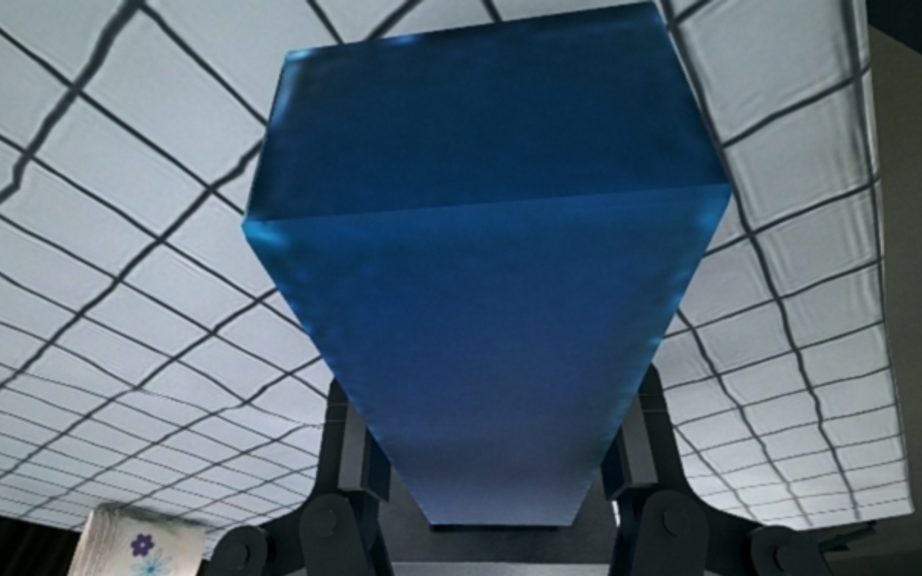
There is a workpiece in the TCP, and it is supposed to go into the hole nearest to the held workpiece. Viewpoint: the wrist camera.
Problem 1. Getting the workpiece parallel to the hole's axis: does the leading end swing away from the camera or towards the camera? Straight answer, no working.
towards

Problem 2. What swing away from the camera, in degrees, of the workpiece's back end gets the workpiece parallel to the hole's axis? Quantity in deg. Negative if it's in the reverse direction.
6

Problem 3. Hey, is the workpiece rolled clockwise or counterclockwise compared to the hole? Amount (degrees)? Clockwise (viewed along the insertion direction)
clockwise, 1°

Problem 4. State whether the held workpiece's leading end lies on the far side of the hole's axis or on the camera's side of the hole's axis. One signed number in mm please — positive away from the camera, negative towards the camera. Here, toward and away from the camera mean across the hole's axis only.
-3

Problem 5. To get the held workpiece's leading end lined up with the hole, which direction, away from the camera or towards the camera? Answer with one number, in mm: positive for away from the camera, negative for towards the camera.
3
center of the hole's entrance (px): [491, 488]
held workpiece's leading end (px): [496, 478]
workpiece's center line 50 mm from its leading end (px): [492, 433]
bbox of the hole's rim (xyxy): [426, 447, 561, 532]
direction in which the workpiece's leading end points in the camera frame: [0.12, 0.58, 0.80]
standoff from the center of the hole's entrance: 19 mm
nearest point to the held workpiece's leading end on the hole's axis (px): [488, 470]
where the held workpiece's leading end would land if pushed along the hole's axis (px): [498, 495]
